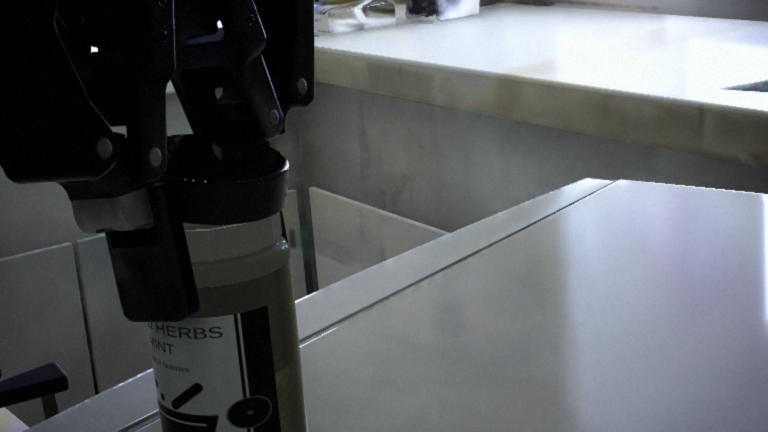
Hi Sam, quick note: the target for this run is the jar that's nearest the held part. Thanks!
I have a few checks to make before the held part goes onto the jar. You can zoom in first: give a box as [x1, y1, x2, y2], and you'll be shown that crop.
[50, 80, 310, 340]
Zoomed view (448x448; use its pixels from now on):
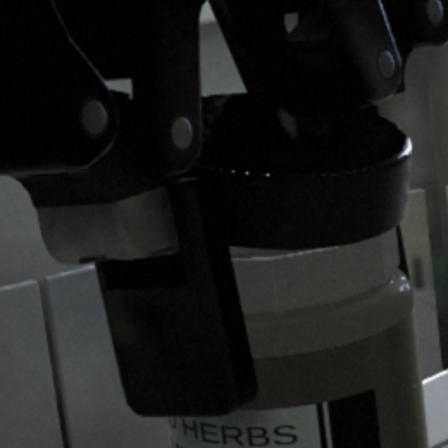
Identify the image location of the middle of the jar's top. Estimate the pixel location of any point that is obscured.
(275, 226)
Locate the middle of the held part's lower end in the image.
(269, 201)
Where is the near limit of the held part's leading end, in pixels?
(273, 250)
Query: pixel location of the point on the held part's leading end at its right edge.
(406, 205)
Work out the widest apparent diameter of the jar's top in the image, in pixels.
239
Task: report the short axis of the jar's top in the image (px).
61
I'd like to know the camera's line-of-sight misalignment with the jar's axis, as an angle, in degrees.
75
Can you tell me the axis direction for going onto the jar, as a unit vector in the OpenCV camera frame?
[0.07, 0.96, 0.28]
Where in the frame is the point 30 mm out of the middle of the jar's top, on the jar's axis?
(253, 44)
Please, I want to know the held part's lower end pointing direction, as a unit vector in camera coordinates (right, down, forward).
[-0.10, 0.94, 0.34]
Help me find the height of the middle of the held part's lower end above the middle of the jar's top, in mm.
4.2
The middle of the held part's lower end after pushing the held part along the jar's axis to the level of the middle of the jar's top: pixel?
(272, 226)
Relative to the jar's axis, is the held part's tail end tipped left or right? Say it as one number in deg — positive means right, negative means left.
9
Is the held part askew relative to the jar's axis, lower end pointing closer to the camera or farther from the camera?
farther
